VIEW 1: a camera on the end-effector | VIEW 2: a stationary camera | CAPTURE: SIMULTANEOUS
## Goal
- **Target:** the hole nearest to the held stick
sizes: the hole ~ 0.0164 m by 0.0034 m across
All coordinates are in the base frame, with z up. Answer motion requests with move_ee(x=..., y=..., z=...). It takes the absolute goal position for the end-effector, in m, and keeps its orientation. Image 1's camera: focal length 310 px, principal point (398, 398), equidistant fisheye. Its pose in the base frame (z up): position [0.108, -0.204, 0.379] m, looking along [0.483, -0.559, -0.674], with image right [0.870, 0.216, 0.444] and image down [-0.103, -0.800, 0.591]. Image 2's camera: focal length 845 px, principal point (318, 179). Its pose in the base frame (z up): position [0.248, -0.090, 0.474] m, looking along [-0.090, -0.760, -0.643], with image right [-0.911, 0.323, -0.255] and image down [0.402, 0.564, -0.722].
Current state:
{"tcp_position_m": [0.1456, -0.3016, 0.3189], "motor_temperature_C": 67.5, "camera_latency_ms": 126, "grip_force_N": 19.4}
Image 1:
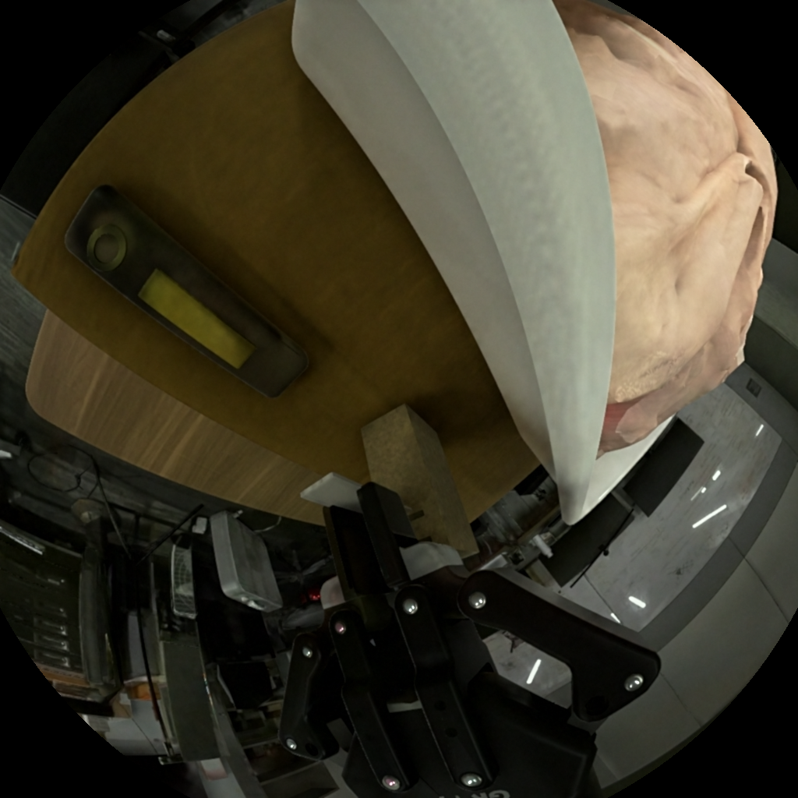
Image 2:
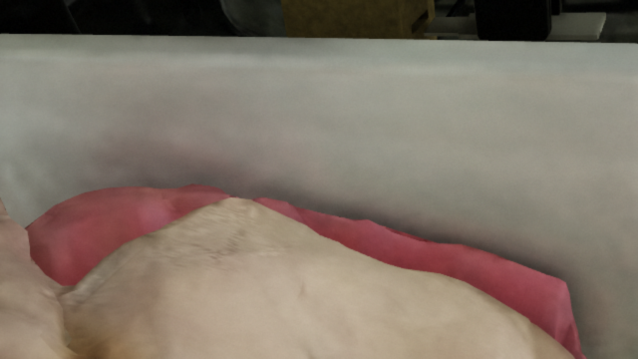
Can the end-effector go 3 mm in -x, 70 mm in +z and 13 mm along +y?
move_ee(x=0.1426, y=-0.2886, z=0.3889)

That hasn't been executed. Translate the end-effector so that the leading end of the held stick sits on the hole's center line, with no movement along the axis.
move_ee(x=0.1464, y=-0.3008, z=0.3216)

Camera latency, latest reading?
126 ms
